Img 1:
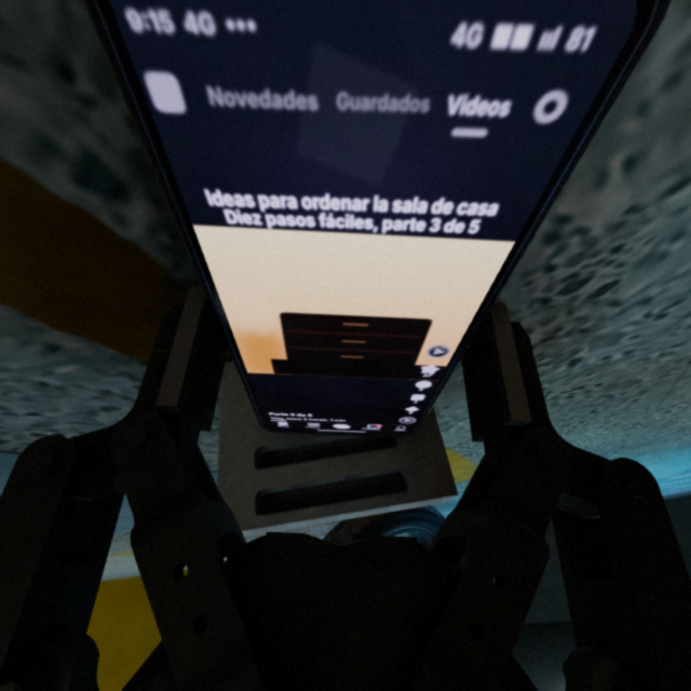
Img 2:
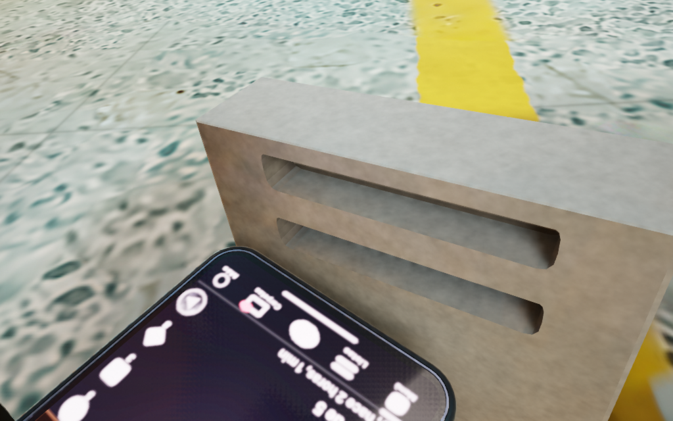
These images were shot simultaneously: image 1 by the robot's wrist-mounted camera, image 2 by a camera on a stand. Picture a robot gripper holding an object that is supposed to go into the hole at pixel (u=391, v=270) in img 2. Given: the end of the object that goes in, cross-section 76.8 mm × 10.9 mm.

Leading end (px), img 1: (338, 426)
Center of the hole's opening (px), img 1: (326, 446)
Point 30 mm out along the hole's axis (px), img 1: (320, 430)
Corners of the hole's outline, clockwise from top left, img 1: (254, 447), (395, 424), (400, 446), (254, 470)
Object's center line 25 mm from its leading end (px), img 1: (340, 405)
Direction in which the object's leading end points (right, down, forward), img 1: [-0.05, 0.56, 0.83]
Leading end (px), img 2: (339, 310)
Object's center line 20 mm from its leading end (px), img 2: (289, 367)
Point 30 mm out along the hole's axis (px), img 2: (333, 355)
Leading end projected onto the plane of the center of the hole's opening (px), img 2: (366, 274)
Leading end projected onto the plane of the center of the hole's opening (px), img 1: (340, 434)

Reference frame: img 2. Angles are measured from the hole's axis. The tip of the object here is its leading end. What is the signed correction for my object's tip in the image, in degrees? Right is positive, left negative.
-4°

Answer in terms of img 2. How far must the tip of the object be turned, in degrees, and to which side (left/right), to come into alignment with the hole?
4 degrees, left

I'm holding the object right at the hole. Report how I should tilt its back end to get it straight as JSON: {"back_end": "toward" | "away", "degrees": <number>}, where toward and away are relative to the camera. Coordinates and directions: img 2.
{"back_end": "toward", "degrees": 5}

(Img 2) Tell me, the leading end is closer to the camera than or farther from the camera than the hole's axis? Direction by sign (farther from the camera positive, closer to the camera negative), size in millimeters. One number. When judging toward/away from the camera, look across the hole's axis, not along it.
8.5

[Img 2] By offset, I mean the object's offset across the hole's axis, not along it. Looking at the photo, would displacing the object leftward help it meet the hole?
No

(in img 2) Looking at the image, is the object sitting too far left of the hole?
Yes

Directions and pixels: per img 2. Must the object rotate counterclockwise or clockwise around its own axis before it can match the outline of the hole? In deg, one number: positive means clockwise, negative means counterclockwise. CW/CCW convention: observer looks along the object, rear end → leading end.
-10

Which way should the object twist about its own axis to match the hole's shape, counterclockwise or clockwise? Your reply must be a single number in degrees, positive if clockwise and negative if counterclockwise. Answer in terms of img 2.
-10
